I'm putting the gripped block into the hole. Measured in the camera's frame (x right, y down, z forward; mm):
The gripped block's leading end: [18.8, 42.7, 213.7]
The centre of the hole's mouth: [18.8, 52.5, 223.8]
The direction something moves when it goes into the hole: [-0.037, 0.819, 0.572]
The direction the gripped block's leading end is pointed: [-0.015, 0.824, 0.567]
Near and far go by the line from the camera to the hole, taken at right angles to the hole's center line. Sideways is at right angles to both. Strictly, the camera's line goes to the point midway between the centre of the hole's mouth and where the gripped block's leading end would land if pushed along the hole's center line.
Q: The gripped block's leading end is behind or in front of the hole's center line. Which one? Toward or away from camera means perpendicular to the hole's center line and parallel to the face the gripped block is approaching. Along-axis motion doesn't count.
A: In front

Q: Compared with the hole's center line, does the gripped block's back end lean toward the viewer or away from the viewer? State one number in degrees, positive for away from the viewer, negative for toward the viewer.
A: 0.2

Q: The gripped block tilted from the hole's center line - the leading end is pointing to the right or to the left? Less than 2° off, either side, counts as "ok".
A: ok
